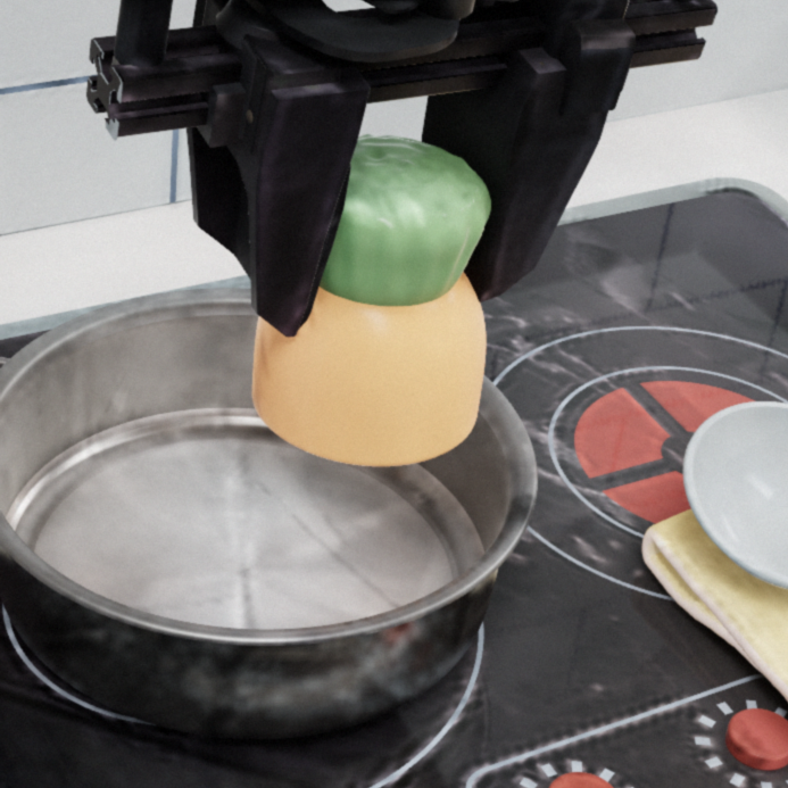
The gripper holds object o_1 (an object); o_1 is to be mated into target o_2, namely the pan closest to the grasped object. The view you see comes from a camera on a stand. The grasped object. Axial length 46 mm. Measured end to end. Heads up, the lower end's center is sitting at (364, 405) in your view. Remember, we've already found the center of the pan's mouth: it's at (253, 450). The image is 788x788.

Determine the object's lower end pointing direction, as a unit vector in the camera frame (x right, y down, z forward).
[-0.11, 0.84, 0.53]
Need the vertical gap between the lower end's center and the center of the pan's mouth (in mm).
14 mm
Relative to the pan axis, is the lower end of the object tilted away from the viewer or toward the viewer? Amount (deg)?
toward, 4°
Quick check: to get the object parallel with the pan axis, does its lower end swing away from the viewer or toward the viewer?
away
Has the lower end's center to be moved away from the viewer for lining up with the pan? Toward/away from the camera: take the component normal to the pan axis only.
yes
